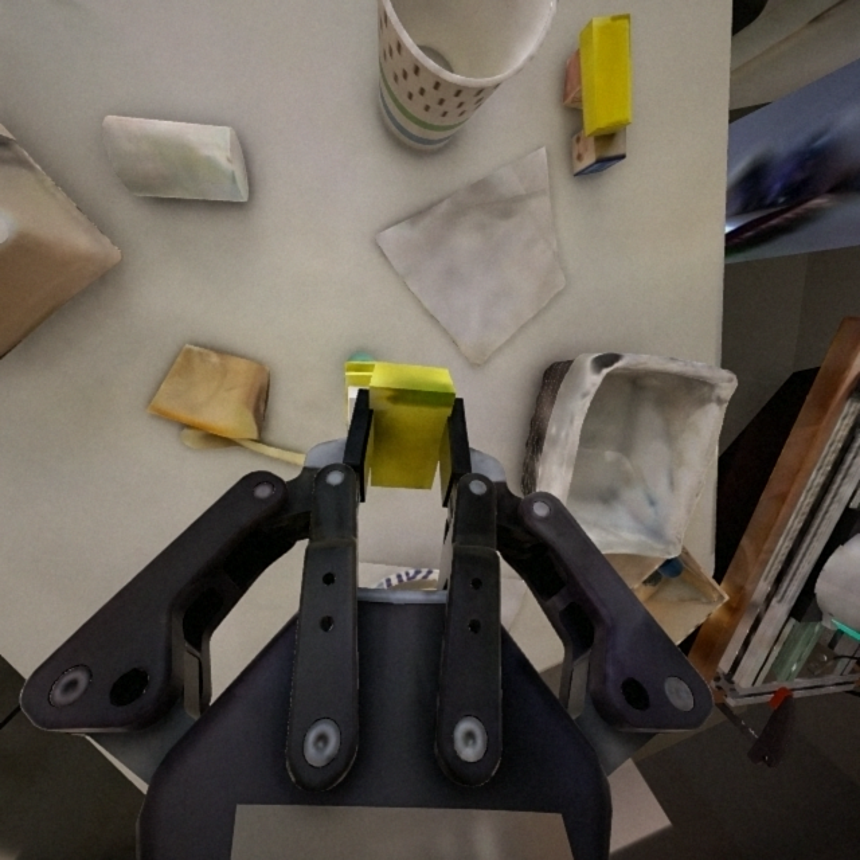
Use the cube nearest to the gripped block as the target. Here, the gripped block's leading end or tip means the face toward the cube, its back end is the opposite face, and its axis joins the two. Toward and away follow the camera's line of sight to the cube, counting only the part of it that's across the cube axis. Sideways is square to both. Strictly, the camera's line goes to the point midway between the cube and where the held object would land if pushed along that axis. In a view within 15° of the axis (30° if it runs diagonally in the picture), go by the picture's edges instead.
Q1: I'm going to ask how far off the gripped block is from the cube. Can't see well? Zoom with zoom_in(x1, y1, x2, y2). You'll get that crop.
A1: zoom_in(310, 320, 510, 520)
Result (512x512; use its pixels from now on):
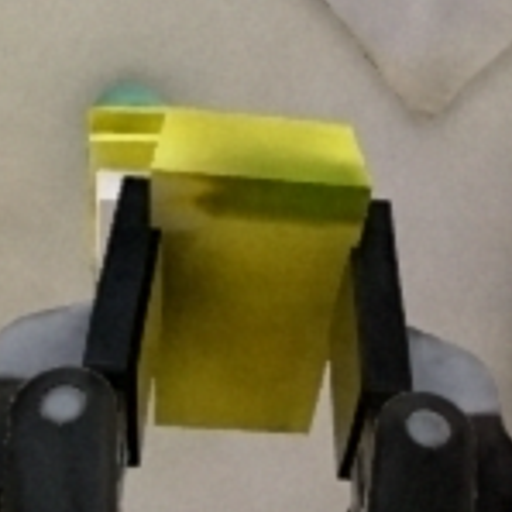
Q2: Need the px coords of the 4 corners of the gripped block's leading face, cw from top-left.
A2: (167, 107), (350, 124), (309, 432), (154, 423)
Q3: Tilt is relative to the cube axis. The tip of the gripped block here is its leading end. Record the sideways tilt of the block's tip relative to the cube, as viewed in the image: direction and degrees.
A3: Right, 12°
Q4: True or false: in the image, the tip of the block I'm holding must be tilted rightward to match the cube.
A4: False
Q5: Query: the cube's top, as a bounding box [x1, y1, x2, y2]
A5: [93, 197, 254, 346]
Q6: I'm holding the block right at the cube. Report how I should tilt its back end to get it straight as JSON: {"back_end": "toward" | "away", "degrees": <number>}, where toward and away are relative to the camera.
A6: {"back_end": "toward", "degrees": 5}
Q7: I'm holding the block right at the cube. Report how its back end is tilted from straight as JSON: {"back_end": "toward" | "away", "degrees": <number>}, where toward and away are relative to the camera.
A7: {"back_end": "away", "degrees": 5}
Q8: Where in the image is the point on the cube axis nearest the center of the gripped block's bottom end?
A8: (182, 303)
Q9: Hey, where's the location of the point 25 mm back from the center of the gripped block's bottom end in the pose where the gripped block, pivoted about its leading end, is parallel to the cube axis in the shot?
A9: (273, 336)
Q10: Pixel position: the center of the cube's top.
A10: (173, 275)
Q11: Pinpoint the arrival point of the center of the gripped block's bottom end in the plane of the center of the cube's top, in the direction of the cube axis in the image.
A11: (230, 258)
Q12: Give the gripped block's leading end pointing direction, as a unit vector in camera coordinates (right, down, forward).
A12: [-0.06, -0.44, 0.90]
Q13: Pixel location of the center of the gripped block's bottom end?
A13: (245, 285)
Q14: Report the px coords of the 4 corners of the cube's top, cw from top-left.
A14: (96, 197), (254, 203), (244, 346), (93, 346)
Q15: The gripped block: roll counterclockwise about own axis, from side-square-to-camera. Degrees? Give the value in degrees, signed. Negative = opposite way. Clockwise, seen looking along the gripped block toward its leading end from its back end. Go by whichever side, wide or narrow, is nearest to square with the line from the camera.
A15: -4
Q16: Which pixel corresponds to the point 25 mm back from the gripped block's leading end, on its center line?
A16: (244, 359)
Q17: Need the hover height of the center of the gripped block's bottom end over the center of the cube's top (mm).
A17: 17 mm
